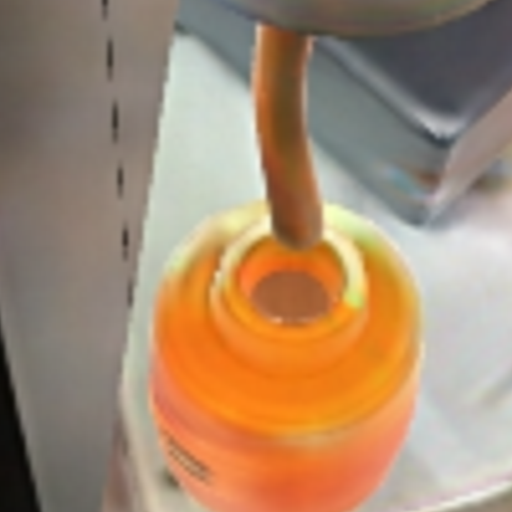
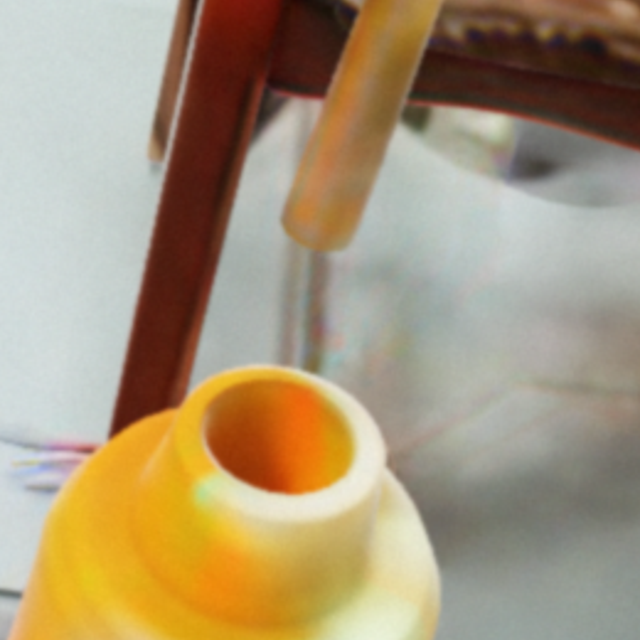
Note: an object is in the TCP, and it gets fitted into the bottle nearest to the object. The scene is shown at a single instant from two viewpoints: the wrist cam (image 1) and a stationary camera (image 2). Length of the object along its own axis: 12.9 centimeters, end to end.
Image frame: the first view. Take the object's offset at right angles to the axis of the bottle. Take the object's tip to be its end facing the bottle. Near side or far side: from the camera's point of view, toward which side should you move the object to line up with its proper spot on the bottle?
Far side

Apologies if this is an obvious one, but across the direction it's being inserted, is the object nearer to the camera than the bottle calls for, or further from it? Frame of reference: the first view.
nearer

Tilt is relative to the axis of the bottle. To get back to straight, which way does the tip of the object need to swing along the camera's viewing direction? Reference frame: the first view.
Away from the camera

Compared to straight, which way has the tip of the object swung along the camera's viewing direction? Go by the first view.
Toward the camera

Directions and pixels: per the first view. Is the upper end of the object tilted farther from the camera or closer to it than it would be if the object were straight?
farther
